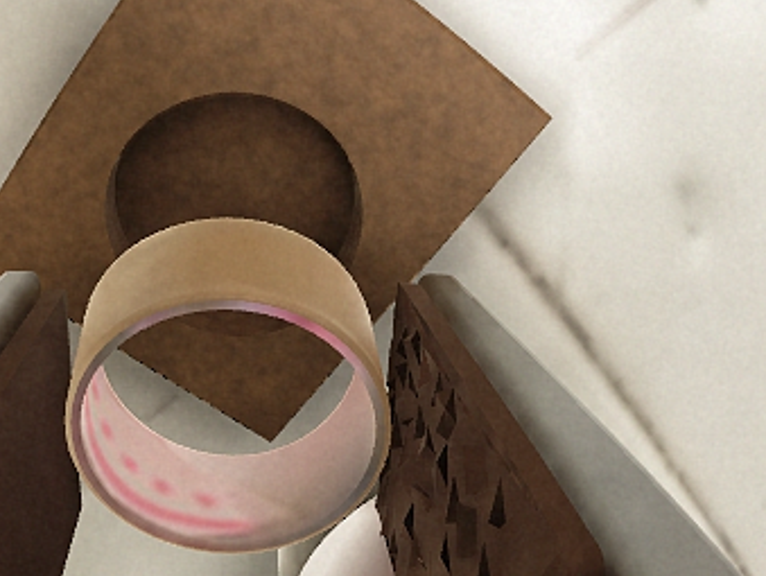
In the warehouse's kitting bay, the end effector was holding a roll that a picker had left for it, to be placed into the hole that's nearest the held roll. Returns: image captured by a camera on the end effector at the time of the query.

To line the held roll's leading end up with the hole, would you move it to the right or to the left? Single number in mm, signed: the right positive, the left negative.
0.1
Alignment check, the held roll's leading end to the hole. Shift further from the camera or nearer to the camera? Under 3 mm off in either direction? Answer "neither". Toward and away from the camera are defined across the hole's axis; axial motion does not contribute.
nearer
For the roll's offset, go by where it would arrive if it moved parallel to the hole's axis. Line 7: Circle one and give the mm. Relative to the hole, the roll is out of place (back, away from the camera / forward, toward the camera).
Back, away from the camera, 4.3 mm
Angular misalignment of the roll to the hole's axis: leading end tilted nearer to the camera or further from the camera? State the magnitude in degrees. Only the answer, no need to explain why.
4° nearer
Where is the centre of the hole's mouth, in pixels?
[232, 220]
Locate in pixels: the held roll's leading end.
[227, 352]
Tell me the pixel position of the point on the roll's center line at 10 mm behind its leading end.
[226, 404]
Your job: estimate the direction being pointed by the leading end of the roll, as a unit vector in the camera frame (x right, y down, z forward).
[0.00, -0.60, 0.80]
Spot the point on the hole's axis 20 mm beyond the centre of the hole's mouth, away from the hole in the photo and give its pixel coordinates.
[230, 271]
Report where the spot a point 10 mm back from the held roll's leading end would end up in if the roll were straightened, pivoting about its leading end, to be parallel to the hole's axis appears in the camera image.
[225, 398]
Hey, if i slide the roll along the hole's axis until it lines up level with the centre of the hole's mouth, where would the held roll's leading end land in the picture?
[231, 248]
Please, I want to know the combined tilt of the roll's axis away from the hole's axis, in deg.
4
